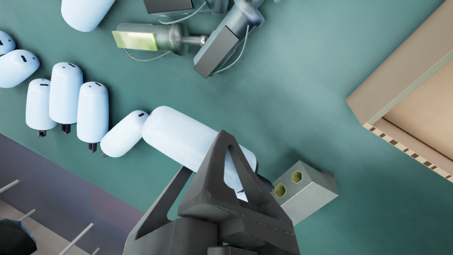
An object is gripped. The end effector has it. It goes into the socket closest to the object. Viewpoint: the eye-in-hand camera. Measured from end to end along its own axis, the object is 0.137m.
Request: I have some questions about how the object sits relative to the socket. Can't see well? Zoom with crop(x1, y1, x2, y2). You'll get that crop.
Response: crop(220, 130, 320, 230)
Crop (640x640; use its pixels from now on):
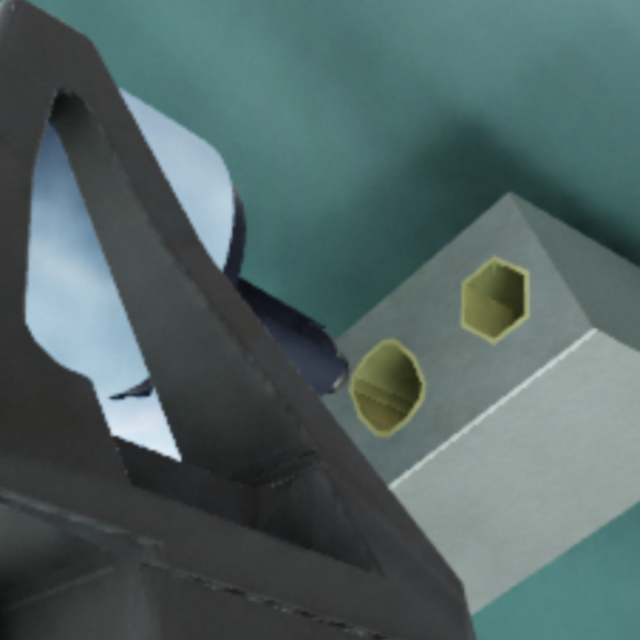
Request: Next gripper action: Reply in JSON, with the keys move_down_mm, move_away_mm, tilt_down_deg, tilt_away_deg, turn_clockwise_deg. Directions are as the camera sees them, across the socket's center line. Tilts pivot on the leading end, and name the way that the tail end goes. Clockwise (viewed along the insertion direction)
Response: {"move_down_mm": -1.6, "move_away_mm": 1.9, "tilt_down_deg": 4, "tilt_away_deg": 0, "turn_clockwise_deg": 0}
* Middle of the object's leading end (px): (341, 377)
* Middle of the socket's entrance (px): (386, 387)
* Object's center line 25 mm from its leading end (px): (229, 315)
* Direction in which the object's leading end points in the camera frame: [0.77, 0.51, 0.39]
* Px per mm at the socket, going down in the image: 6.2
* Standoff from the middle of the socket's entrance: 11.7 mm
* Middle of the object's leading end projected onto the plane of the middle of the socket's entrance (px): (391, 400)
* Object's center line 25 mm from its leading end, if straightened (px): (225, 325)
